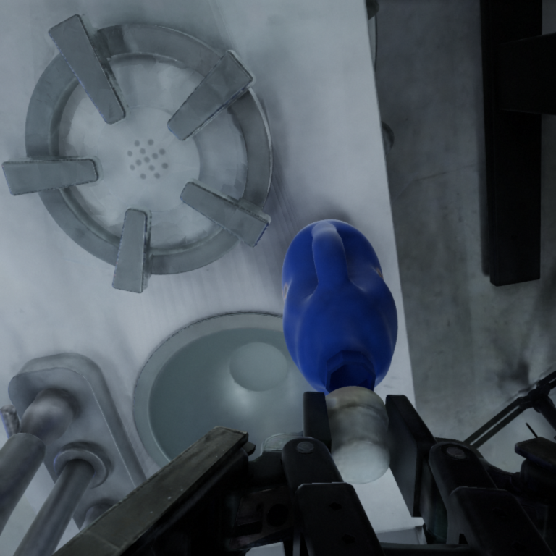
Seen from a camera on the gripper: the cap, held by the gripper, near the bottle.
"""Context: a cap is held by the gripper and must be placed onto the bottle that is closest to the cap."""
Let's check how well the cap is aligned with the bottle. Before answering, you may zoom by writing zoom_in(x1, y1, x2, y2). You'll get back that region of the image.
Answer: zoom_in(300, 350, 470, 520)
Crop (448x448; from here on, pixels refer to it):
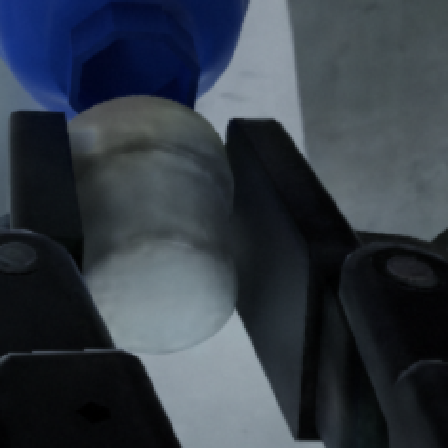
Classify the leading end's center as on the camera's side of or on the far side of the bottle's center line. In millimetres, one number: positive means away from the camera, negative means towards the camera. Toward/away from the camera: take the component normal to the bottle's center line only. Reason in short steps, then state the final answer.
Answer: Leading end at [135, 167], bottle at [134, 86]
Gap along the axis ≈ 13.0 mm
Pushed straight on, it lands at [125, 109]
Its miss has a component of 21.4 px away from the camera
Scale that way ≈ 5.69 px/mm
Offset = 21.4 / 5.69 = 3.8 mm
Answer: 3.8
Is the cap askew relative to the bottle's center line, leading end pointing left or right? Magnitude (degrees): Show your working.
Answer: Leading end at [135, 167]
20 mm back along its center line: [154, 276]
If it were straight, that would be at [154, 274]
The difference has a component of 0.6 px left
At about 8.23 px/mm, that's 0.6 / 8.23 = 0.1 mm
Its back end leans asin(0.1 / 20) = 0° that way
Answer: 0°
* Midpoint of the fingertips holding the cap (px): [140, 183]
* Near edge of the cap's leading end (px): [121, 94]
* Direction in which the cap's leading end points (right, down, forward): [0.03, -0.40, 0.92]
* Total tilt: 1°
